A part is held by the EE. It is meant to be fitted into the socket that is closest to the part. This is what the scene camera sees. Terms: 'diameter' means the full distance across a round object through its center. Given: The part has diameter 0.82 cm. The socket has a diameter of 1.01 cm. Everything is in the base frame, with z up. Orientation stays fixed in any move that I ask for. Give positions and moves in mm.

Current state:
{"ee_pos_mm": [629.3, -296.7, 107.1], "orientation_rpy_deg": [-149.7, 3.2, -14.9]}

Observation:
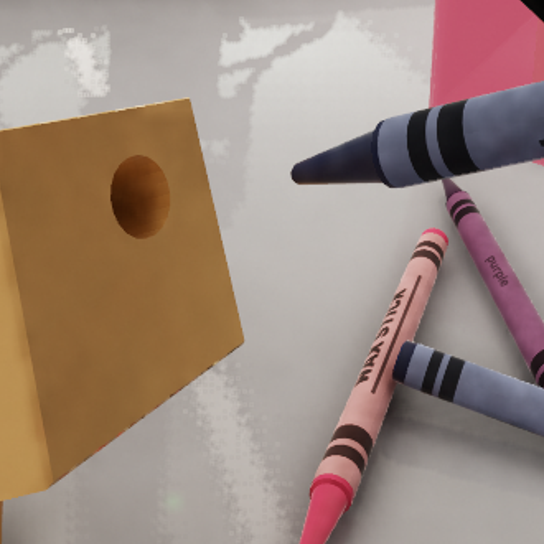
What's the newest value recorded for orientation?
[-149.7, 3.2, -14.9]
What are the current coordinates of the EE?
[629.3, -296.7, 107.1]
